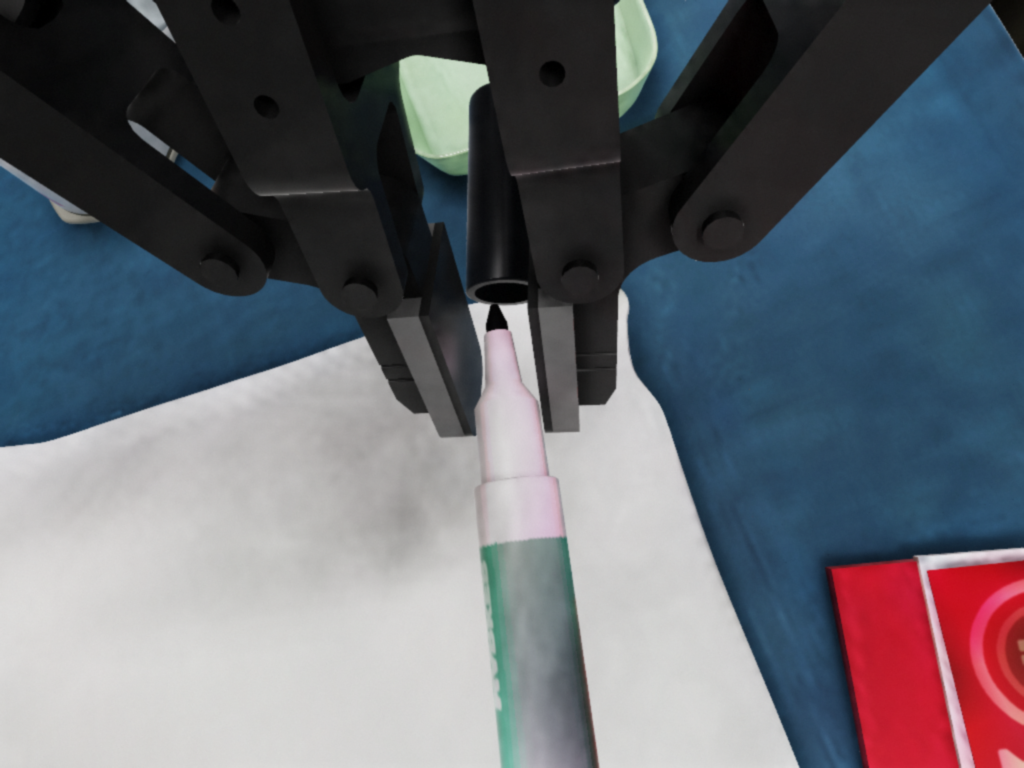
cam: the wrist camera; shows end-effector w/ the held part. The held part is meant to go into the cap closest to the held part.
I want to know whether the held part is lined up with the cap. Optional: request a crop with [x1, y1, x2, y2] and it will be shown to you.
[370, 190, 640, 460]
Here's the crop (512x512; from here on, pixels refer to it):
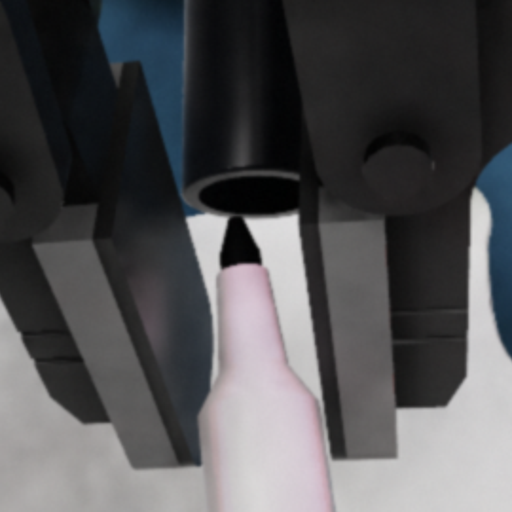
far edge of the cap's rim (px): (256, 215)
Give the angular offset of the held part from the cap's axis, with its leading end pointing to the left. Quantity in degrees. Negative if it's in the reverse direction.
6
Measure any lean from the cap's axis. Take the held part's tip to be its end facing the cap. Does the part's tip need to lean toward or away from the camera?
It needs to lean toward the camera.
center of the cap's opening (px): (257, 196)
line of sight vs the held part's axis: 65 deg
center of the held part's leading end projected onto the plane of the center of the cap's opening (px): (235, 176)
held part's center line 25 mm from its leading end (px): (264, 461)
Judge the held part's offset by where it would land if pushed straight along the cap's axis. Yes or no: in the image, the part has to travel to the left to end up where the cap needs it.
No
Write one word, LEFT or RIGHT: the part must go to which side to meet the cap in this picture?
RIGHT
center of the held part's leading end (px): (235, 219)
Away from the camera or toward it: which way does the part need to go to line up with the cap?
away
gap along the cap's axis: 4.5 mm
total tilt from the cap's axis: 9 deg
